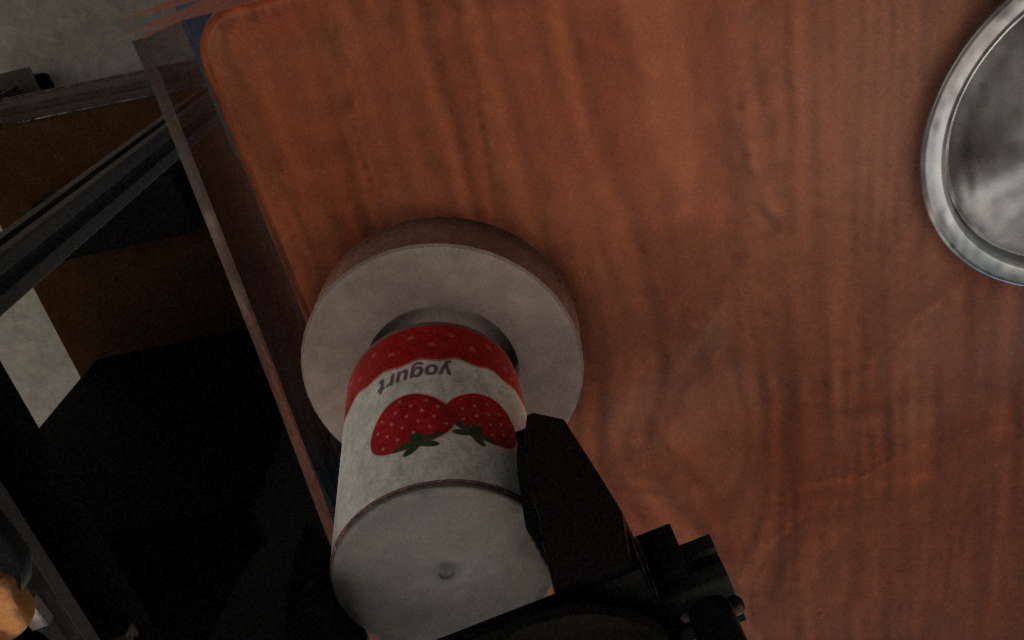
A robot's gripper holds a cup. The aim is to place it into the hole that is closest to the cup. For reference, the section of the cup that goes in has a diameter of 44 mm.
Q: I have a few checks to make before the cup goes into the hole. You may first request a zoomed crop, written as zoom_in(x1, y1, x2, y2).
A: zoom_in(80, 30, 690, 640)
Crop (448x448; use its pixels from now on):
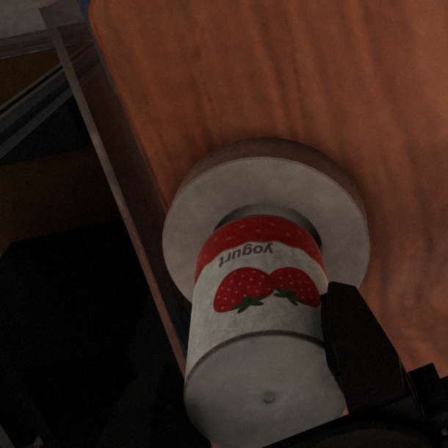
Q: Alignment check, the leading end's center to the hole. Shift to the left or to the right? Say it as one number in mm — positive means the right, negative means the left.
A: 2
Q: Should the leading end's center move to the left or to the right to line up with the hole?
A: Right
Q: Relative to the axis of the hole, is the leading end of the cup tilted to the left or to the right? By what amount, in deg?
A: 7 degrees left
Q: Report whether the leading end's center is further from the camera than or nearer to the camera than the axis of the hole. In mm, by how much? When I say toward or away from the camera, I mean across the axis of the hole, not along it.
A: 12 mm nearer
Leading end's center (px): (260, 267)
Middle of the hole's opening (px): (266, 252)
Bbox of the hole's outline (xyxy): [209, 202, 322, 298]
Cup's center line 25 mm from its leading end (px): (263, 313)
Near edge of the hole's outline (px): (273, 203)
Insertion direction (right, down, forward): [0.00, -0.48, 0.88]
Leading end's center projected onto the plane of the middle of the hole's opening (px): (266, 225)
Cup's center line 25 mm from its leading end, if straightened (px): (253, 311)
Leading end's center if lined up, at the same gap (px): (260, 295)
